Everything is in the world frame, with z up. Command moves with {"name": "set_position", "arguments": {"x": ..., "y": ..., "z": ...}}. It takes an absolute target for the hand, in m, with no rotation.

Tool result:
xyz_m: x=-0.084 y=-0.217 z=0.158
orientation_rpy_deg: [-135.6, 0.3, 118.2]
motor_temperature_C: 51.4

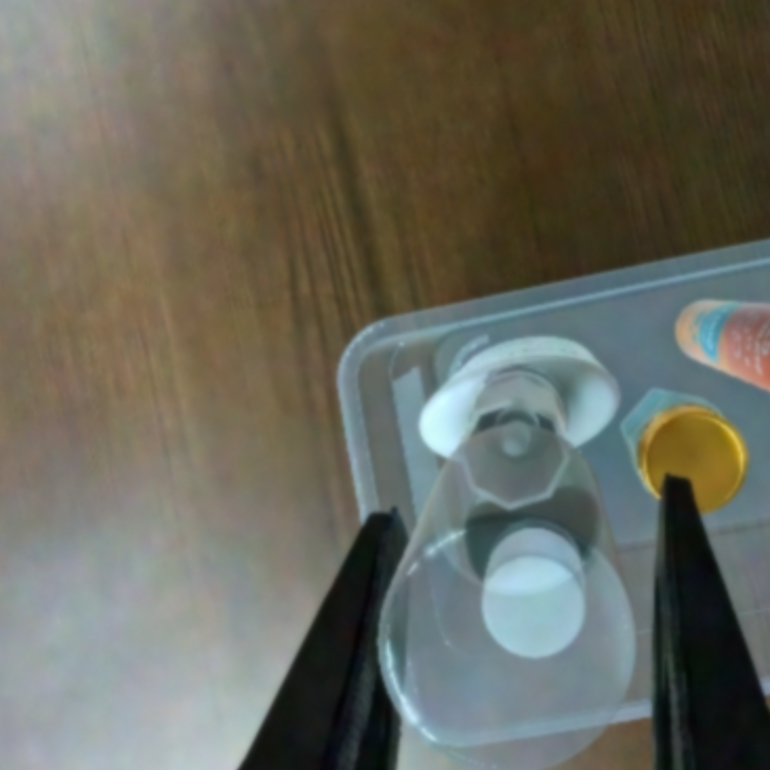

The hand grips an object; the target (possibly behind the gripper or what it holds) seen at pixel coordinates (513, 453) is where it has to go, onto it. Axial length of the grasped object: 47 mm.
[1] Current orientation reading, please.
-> [-135.6, 0.3, 118.2]
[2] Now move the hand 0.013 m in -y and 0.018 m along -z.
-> {"name": "set_position", "arguments": {"x": -0.084, "y": -0.230, "z": 0.140}}
